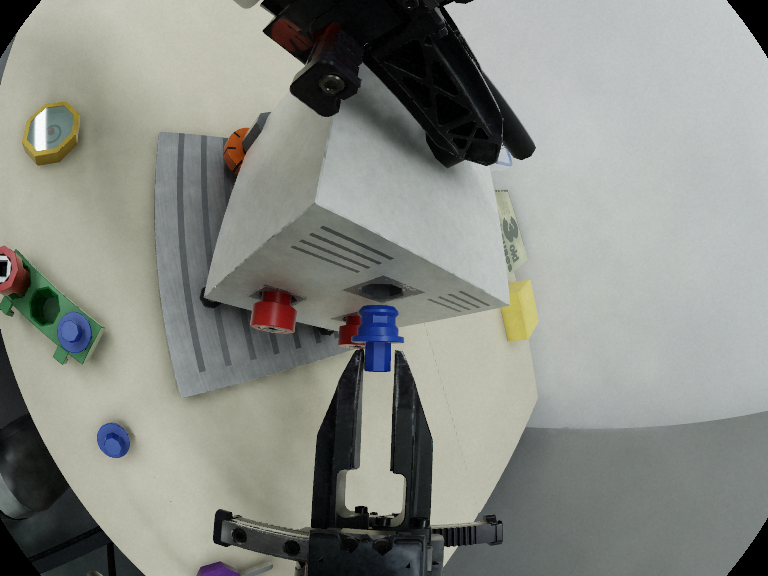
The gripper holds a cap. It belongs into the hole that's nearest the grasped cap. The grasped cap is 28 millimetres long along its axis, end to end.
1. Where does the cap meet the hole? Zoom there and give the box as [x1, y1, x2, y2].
[320, 230, 480, 390]
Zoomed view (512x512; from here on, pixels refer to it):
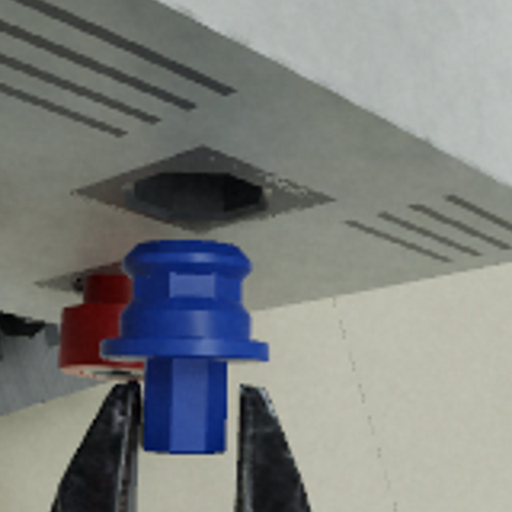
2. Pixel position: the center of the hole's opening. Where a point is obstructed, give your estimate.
(196, 196)
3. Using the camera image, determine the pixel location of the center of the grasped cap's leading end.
(187, 247)
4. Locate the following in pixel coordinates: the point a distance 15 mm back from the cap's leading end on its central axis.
(185, 356)
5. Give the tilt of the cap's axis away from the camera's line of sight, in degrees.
81.3
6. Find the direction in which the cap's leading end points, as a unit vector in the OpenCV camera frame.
[0.02, -0.98, 0.21]
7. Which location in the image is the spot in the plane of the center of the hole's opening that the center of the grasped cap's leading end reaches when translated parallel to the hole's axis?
(189, 191)
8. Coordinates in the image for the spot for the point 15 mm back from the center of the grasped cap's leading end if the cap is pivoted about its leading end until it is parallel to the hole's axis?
(182, 355)
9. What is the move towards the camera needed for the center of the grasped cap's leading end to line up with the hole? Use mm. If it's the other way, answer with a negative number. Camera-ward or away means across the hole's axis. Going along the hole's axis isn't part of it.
-2.0
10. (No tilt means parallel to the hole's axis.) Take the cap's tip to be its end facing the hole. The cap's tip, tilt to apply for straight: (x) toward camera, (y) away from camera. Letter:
y
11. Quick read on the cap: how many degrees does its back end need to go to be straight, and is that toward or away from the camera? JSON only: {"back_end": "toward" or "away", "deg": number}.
{"back_end": "toward", "deg": 7.4}
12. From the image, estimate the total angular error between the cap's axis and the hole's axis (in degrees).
7.5
